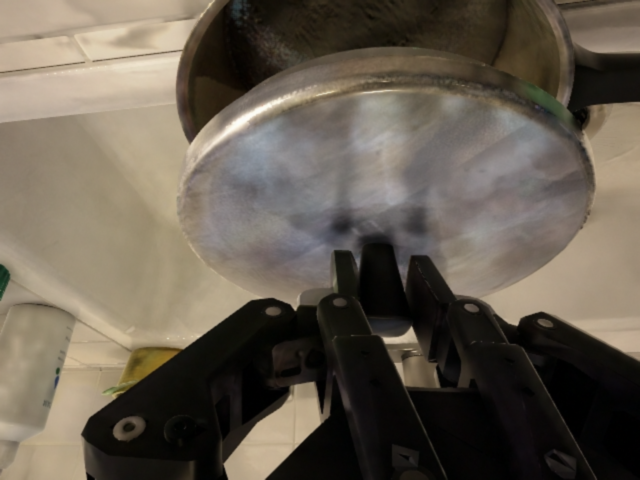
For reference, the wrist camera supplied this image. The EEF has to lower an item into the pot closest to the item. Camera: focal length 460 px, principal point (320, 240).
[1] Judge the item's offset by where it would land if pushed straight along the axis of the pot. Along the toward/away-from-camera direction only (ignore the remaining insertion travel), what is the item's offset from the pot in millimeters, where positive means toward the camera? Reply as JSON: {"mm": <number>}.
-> {"mm": -11.1}
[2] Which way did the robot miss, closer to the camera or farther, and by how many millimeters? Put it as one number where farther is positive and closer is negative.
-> +11.1 mm
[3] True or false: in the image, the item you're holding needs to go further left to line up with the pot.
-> True
